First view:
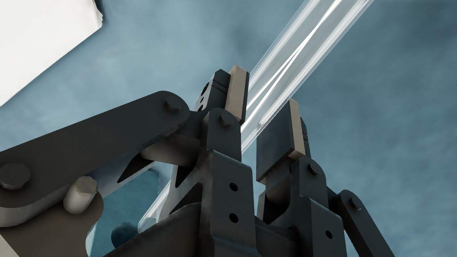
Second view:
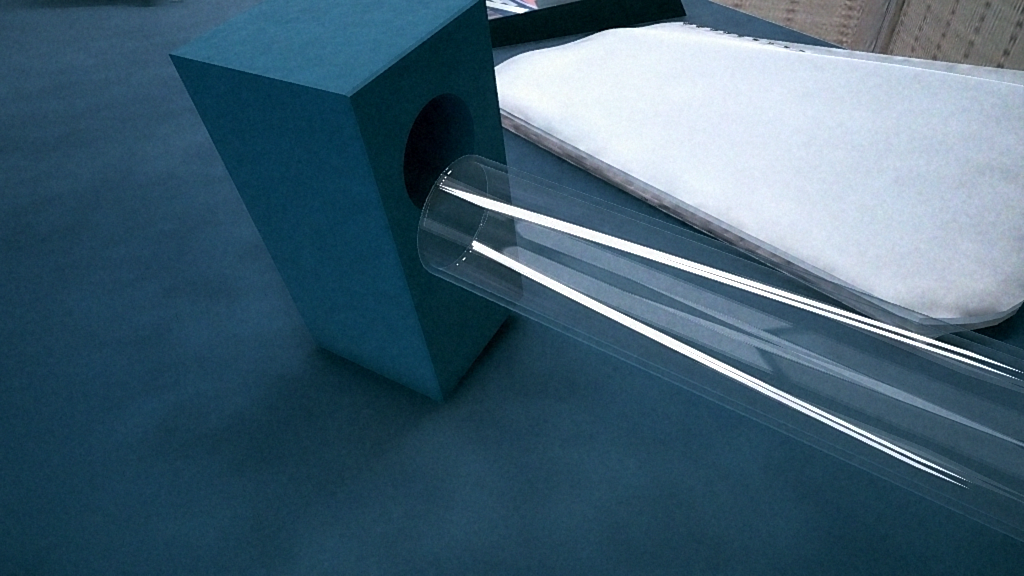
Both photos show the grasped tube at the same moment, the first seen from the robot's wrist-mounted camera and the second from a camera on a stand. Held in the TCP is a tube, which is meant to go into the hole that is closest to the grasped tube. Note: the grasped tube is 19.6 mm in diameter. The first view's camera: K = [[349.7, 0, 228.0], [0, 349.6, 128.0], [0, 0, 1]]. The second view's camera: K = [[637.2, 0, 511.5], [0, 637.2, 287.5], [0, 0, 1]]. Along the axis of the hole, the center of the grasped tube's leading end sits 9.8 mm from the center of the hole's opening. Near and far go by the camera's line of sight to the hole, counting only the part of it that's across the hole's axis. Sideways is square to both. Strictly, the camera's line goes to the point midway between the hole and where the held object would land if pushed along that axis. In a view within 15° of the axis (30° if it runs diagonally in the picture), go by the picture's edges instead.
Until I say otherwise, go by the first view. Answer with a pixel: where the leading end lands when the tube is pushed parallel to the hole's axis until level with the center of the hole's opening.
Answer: [146, 238]
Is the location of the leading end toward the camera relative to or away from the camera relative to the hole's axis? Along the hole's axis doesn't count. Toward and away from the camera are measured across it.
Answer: Away
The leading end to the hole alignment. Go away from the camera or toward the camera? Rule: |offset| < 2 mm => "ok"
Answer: Toward
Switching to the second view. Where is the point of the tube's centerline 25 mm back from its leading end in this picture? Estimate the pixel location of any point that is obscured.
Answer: [599, 273]
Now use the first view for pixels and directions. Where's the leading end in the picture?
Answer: [153, 230]
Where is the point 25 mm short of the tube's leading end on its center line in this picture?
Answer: [174, 205]
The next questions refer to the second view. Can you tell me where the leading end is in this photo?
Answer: [455, 215]
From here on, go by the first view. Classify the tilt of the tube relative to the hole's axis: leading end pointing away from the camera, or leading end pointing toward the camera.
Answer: Toward
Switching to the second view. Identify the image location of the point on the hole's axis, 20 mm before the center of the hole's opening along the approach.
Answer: [544, 181]
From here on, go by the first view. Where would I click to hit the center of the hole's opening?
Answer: [128, 238]
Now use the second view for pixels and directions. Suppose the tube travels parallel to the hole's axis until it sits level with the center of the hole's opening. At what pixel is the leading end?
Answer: [405, 199]
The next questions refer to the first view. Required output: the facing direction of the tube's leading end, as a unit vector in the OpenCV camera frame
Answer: [-0.54, 0.69, 0.48]
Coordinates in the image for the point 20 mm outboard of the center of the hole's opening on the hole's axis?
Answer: [142, 220]
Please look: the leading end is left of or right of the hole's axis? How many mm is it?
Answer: 8 mm right
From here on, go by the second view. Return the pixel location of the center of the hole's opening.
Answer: [441, 154]
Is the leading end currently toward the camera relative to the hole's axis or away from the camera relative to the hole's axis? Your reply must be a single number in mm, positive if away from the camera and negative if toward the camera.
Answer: -7
